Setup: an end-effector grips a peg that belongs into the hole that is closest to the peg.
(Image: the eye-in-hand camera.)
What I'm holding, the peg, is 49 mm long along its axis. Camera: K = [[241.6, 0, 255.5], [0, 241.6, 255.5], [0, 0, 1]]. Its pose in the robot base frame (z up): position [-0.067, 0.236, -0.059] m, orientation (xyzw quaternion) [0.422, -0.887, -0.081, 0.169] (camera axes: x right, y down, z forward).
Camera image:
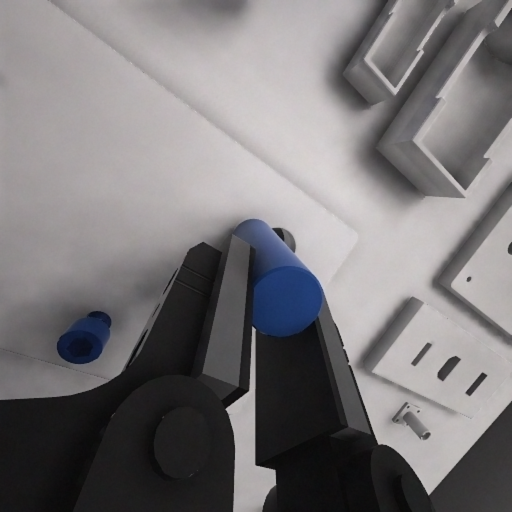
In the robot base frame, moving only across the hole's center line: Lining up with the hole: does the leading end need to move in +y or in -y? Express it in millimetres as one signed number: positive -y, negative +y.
5
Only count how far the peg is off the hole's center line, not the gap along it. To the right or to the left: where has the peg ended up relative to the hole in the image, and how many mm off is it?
To the left, 10 mm
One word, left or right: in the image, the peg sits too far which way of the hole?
left
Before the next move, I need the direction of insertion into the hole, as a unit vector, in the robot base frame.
[0.00, 0.00, -1.00]
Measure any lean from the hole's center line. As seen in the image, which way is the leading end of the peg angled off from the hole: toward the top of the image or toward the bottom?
top
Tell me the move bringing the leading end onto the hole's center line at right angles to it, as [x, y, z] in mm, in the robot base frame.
[-9.8, -4.9, 0.0]
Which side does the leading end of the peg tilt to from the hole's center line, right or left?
Right
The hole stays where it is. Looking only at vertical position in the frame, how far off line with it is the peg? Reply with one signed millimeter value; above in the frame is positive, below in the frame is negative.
+5 mm
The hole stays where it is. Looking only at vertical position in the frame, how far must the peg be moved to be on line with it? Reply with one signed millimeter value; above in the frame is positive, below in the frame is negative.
-5 mm
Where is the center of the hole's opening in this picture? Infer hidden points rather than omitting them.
(275, 248)
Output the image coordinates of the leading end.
(252, 239)
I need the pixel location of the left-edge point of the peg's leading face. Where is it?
(231, 239)
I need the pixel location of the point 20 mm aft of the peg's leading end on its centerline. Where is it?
(261, 256)
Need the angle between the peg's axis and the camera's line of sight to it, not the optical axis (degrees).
17
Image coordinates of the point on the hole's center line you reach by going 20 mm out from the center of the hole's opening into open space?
(294, 264)
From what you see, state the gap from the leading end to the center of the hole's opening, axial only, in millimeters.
1
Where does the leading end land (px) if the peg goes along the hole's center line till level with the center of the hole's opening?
(252, 238)
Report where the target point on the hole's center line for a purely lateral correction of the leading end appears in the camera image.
(276, 249)
